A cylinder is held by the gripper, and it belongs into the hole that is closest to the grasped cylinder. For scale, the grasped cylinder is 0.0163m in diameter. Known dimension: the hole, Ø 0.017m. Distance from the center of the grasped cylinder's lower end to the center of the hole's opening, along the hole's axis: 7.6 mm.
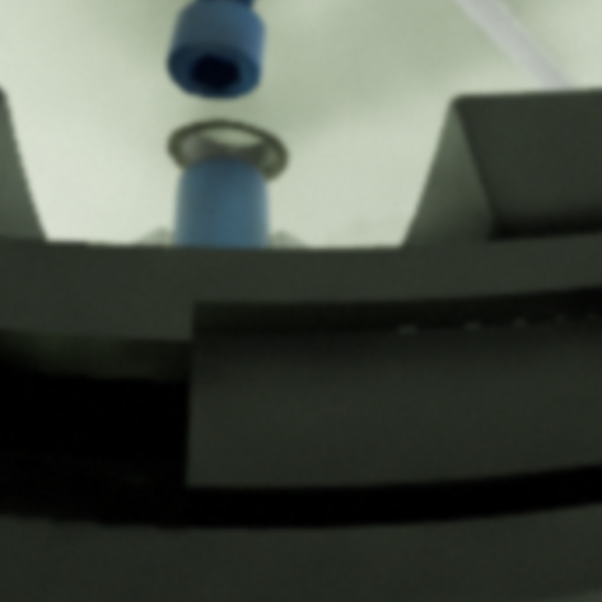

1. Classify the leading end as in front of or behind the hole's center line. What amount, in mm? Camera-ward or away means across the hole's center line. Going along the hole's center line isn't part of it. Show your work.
Leading end at (222, 191), hole at (228, 154)
Gap along the axis ≈ 7.6 mm
Pushed straight in, it lands at (227, 156)
Its miss has a component of 1.6 px away from the viewer
Scale that way ≈ 2.91 px/mm
Offset = 1.6 / 2.91 = 0.5 mm
=> behind, 0.5 mm
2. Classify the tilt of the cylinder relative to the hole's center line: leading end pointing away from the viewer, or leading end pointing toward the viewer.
away
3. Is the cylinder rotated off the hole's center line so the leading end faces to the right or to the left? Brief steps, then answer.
Leading end at (222, 191)
10 mm back along its center line: (221, 222)
If it were straight, that would be at (215, 239)
The difference has a component of 4.0 px to the right
At about 5.94 px/mm, that's 4.0 / 5.94 = 0.7 mm
Its back end leans asin(0.7 / 10) = 4° that way, so its leading end points to the left
=> left
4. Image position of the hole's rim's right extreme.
(276, 161)
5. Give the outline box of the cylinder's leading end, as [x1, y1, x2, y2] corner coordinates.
[176, 152, 268, 228]
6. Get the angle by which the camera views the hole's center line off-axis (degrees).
58 deg
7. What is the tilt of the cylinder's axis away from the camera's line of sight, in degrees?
33 deg
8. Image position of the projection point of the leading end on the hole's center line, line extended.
(223, 190)
